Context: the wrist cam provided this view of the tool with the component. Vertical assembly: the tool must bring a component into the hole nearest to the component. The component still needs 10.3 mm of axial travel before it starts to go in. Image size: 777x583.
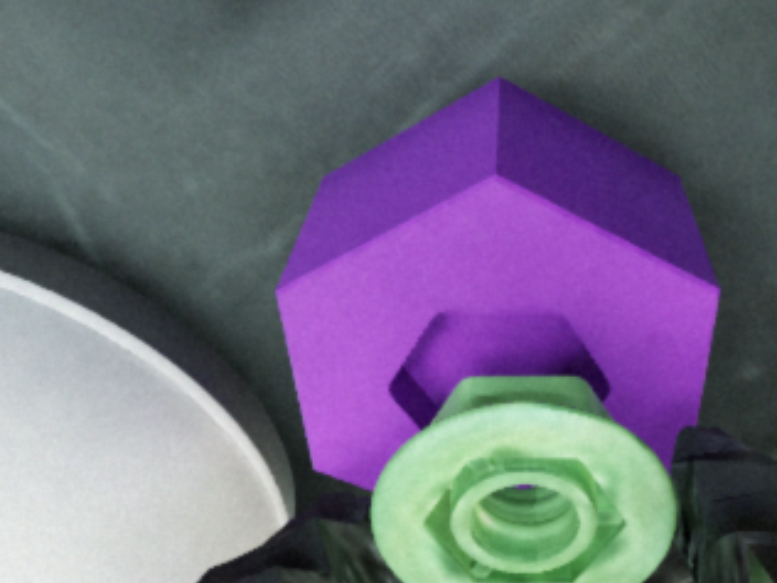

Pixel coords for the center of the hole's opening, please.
[499, 389]
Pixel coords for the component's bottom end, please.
[522, 449]
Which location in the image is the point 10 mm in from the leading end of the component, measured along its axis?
[523, 509]
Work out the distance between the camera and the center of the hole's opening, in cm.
11.0 cm
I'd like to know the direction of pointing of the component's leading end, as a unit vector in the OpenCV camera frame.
[-0.01, -0.53, 0.85]
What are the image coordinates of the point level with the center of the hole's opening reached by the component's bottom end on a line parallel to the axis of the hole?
[522, 394]
